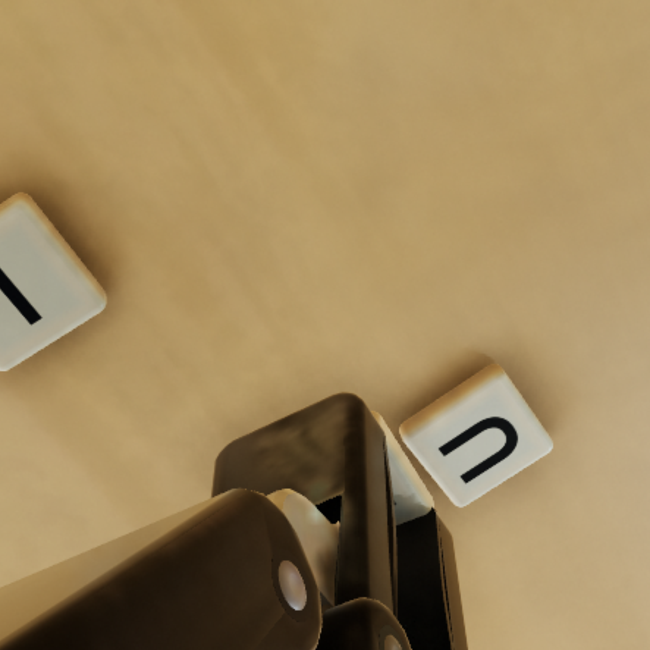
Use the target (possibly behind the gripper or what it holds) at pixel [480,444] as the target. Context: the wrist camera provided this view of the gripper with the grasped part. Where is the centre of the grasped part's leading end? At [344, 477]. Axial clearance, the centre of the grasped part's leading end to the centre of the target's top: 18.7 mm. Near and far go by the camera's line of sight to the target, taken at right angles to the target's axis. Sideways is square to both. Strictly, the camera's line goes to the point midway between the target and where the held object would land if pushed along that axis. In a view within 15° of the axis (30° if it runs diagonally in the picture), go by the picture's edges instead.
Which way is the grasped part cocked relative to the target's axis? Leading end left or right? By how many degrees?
Right, 14.2°
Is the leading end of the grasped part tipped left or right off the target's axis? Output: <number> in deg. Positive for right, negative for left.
14.2
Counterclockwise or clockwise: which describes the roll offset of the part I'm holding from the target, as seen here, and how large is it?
Clockwise, 5.7°.
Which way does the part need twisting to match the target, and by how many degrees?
Counterclockwise, 5.7°
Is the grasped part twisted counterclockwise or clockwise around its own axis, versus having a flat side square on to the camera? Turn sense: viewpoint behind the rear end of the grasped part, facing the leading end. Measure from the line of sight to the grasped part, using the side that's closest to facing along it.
Counterclockwise
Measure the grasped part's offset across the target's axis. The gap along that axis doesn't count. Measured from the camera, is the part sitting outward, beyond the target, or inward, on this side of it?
Inward
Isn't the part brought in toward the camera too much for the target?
Yes
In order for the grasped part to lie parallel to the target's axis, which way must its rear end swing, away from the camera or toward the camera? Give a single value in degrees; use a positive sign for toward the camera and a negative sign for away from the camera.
2.4
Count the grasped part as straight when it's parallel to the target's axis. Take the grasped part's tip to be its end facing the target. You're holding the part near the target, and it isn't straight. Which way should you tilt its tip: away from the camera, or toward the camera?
away
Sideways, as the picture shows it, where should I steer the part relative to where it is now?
Further right
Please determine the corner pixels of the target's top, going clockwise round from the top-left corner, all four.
[399, 438], [503, 370], [558, 450], [459, 513]
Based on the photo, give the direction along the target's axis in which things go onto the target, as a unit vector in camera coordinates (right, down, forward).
[-0.15, -0.56, 0.82]
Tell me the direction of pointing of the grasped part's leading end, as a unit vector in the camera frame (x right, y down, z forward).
[0.06, -0.67, 0.74]
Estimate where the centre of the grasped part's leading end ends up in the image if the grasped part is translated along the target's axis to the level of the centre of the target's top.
[322, 406]
